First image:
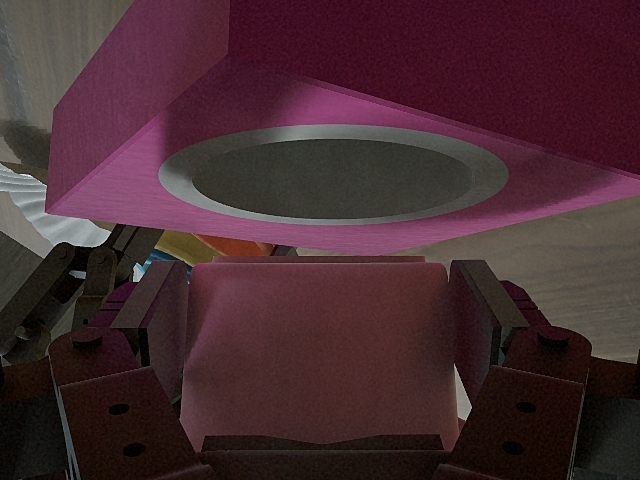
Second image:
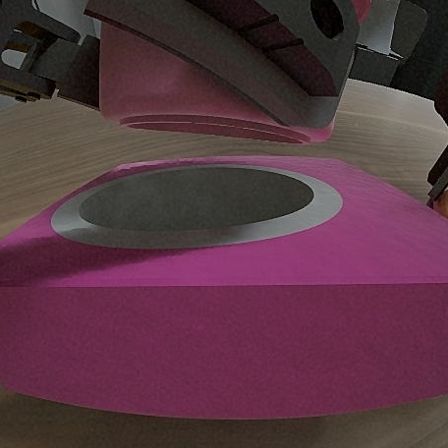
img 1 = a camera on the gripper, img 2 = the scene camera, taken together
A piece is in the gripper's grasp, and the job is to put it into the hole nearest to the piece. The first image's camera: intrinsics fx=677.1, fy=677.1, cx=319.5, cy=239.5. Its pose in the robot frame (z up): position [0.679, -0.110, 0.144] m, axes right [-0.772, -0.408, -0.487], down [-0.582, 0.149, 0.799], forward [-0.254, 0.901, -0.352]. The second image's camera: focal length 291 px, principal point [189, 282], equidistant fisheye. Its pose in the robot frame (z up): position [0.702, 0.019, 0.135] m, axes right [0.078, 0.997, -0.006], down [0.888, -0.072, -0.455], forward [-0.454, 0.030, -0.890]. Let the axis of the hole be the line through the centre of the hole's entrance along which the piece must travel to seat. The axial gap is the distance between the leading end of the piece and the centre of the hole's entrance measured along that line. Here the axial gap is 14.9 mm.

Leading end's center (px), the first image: [319, 256]
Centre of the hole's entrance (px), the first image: [332, 187]
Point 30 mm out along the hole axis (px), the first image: [332, 320]
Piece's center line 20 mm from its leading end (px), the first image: [319, 343]
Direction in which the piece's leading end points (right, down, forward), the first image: [0.00, -1.00, 0.03]
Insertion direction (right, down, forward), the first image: [0.00, -0.98, 0.20]
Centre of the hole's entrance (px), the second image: [195, 187]
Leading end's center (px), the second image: [215, 131]
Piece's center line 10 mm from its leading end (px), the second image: [218, 94]
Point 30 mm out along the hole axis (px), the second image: [185, 76]
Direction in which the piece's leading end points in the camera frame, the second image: [-0.07, 0.89, 0.45]
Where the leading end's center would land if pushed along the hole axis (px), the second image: [218, 185]
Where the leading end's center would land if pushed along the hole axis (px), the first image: [319, 193]

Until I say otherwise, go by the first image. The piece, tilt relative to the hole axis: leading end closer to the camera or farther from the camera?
Closer

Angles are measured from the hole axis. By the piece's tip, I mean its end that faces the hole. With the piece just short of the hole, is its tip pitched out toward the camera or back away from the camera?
Out toward the camera

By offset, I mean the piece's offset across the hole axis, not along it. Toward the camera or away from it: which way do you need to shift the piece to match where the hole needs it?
Toward

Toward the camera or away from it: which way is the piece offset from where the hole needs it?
Away

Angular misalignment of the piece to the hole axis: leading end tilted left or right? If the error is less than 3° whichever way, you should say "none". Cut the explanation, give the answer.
none
